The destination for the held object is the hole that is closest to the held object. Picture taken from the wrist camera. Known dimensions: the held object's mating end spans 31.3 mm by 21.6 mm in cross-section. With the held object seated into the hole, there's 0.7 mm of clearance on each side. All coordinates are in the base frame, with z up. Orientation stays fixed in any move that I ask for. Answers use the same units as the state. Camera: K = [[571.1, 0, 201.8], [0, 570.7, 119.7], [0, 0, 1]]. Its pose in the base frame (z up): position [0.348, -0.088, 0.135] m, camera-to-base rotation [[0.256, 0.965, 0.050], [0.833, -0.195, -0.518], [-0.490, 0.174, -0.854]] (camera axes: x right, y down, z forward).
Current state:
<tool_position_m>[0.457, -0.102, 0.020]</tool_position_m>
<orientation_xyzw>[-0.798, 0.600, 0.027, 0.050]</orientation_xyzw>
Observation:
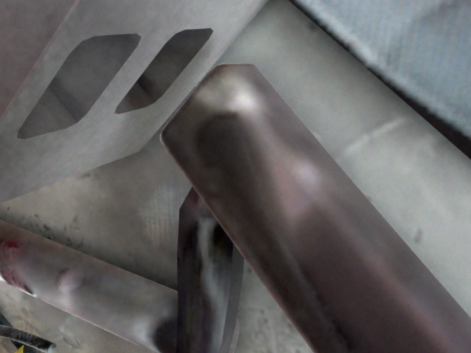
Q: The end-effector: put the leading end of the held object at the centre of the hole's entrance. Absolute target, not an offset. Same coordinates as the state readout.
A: [0.447, -0.110, 0.024]
